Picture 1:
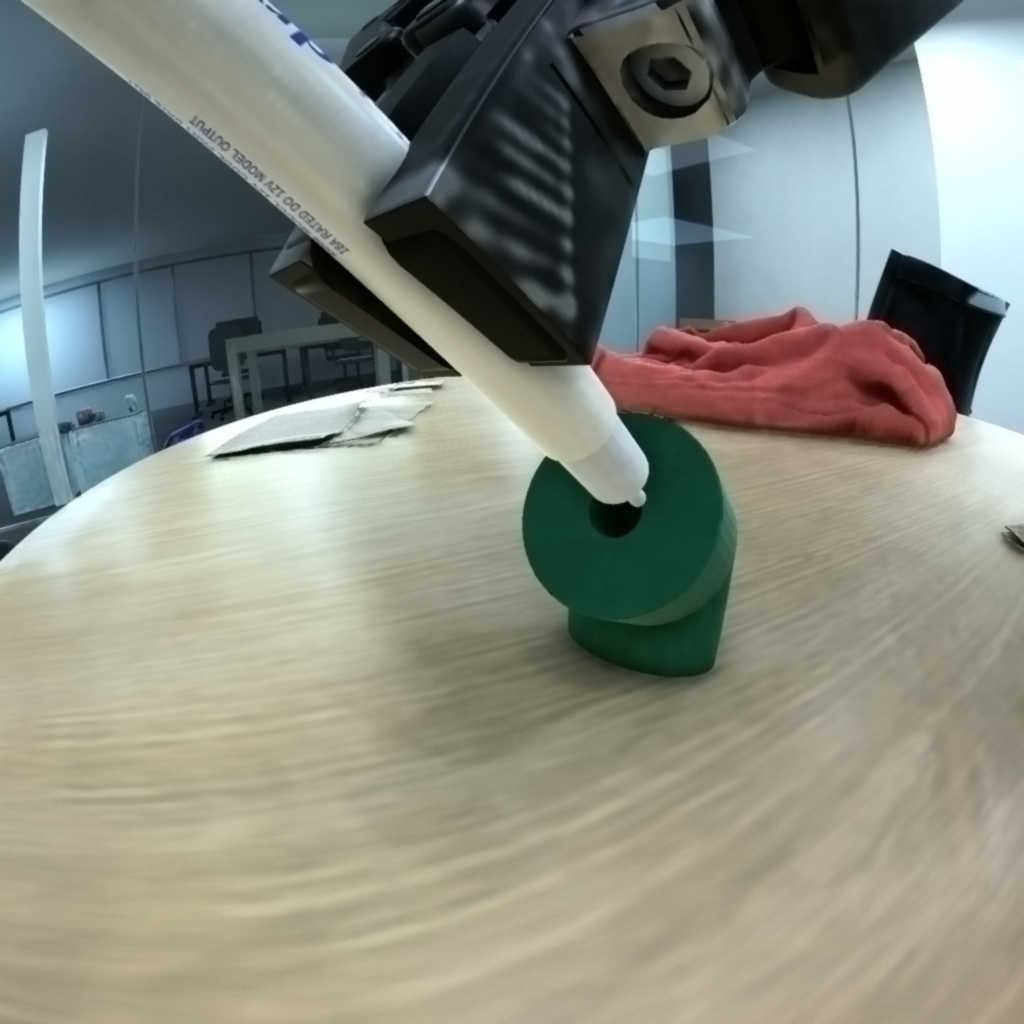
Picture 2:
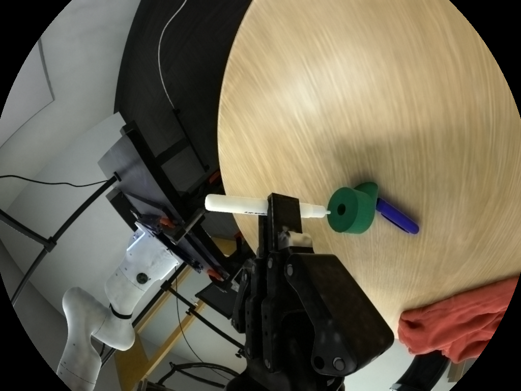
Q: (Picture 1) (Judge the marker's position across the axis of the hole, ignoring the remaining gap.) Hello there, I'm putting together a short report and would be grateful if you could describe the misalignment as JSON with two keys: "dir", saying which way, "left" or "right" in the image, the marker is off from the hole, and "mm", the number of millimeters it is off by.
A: {"dir": "right", "mm": 7}
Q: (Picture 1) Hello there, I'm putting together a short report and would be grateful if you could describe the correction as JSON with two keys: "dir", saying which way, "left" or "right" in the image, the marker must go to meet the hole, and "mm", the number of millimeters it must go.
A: {"dir": "left", "mm": 7}
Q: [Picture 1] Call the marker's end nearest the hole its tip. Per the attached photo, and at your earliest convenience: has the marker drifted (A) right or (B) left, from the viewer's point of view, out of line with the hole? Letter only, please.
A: A
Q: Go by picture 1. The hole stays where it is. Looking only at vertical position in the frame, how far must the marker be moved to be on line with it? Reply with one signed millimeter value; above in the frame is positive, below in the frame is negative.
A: +2 mm
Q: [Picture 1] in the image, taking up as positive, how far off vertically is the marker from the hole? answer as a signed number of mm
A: -2 mm
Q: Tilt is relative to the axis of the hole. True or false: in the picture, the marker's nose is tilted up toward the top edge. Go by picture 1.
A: False
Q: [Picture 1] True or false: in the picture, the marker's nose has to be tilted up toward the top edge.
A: True
